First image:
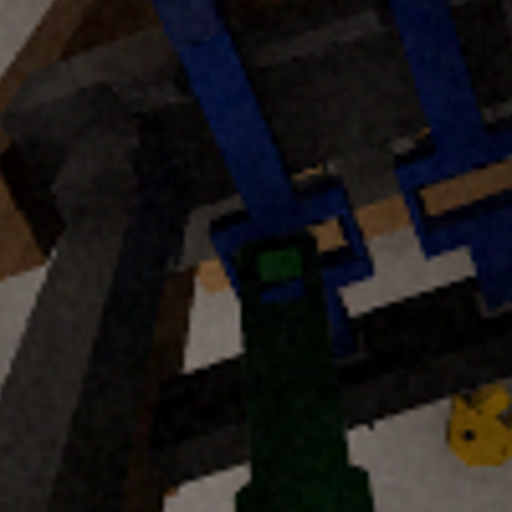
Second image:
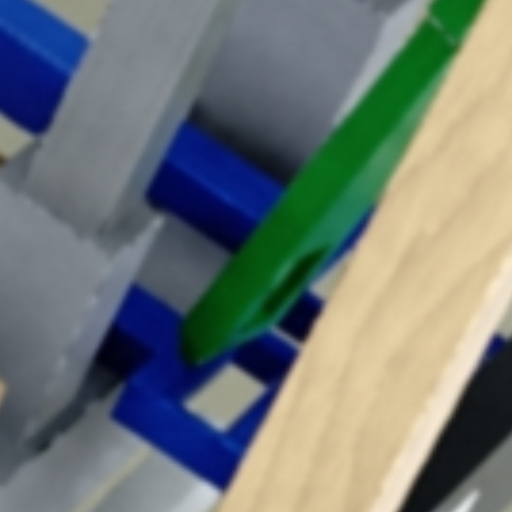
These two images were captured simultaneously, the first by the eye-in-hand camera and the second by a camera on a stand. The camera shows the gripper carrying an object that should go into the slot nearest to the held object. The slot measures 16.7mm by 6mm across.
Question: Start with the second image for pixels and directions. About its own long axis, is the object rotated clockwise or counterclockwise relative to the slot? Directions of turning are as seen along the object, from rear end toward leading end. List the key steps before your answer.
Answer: Across its leading end, its midline runs from [197, 340] to [216, 361]
Matched to the slot, that would run from [195, 341] to [217, 360]
So it's rolled about 11° clockwise
Answer: clockwise

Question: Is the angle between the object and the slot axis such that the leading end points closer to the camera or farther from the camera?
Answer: farther

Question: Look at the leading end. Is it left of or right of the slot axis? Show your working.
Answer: Leading end at [206, 350], slot at [235, 377]
Gap along the axis ≈ 1.5 mm
Pushed straight in, it lands at [201, 361]
Its miss has a component of 38.1 px left
Scale that way ≈ 9.41 px/mm
Offset = 38.1 / 9.41 = 4.0 mm
Answer: left

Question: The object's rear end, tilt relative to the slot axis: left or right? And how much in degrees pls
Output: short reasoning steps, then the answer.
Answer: Leading end at [206, 350]
50 mm back along its center line: [448, 50]
If it were straight, that would be at [387, 2]
The difference has a component of 76.1 px right
At about 9.73 px/mm, that's 76.1 / 9.73 = 7.8 mm
Its rear end leans asin(7.8 / 50) = 9° that way, so its leading end points left
Answer: 9 deg right

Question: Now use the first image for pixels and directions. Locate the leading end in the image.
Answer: [277, 240]

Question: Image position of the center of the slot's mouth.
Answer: [293, 256]

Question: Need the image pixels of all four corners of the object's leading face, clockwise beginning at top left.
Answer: [242, 237], [308, 226], [311, 243], [246, 254]

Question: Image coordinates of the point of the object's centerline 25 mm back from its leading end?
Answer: [287, 336]

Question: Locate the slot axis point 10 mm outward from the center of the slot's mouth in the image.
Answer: [293, 283]

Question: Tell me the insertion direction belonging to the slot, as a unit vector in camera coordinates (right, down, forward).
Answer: [-0.09, -0.55, 0.83]

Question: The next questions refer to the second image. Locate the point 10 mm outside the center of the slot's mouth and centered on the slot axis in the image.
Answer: [271, 309]

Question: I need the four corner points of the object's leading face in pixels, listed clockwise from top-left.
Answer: [169, 353], [224, 326], [243, 348], [188, 374]

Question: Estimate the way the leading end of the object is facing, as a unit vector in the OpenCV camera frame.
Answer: [-0.55, 0.62, 0.57]

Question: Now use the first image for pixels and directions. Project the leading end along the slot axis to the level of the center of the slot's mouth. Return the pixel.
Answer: [277, 236]

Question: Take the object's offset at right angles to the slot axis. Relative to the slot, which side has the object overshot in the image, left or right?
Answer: Left
